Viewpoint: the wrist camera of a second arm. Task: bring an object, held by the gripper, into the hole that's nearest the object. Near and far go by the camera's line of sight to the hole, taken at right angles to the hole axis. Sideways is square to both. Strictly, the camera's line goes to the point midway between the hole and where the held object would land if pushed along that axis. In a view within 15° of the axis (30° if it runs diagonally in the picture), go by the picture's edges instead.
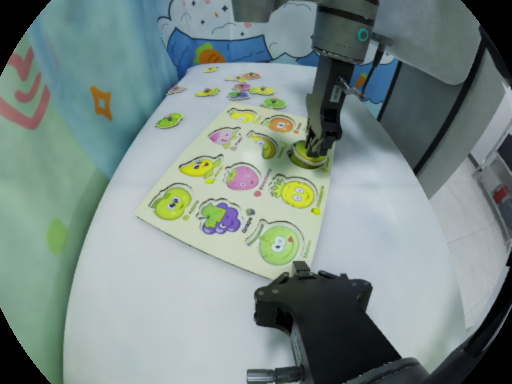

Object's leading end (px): (309, 153)
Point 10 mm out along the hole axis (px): (307, 152)
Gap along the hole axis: 8.1 mm
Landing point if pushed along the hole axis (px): (307, 157)

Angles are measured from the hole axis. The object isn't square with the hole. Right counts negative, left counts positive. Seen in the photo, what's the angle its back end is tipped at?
-10°

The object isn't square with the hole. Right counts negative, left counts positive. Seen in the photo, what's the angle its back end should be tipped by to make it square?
10°
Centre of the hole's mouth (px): (305, 157)
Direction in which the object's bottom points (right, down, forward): [-0.17, 0.55, 0.82]
